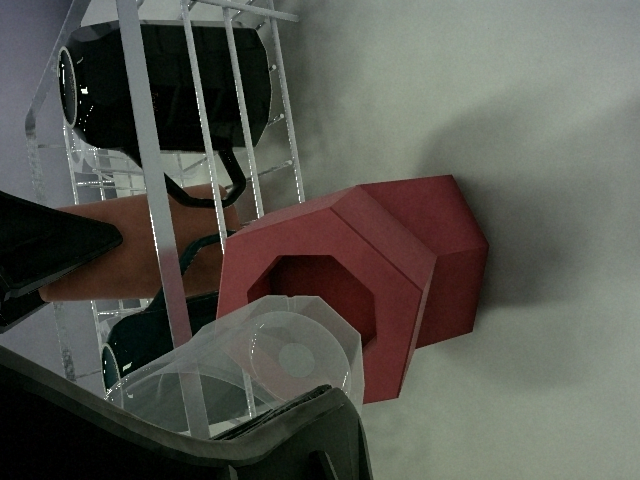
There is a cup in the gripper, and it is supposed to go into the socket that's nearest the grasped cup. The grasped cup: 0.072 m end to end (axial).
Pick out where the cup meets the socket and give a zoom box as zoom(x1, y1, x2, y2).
zoom(200, 180, 500, 480)
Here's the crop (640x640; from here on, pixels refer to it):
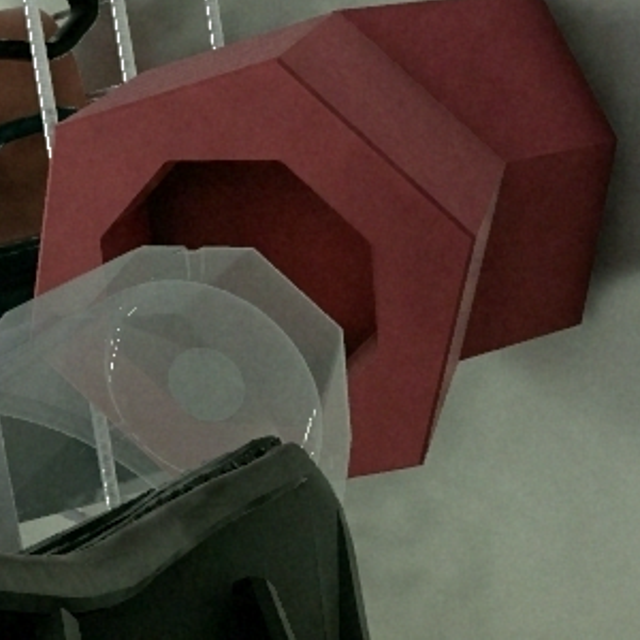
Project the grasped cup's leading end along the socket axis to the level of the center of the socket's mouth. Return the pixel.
(267, 300)
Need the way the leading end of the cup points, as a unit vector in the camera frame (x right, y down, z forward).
[0.28, -0.26, 0.92]
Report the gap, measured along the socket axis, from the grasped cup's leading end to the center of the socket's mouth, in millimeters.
31.7 mm
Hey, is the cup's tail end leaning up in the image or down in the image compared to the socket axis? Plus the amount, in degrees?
0°
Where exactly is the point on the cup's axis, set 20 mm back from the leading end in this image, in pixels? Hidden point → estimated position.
(168, 436)
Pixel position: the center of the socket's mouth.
(236, 295)
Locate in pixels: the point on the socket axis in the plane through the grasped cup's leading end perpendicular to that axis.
(176, 371)
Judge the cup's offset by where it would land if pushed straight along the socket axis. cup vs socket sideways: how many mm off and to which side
5.9 mm, right
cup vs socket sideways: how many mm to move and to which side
5.9 mm, left
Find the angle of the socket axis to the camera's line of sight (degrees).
29°
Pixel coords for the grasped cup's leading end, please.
(211, 377)
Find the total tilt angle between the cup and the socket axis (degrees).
1°
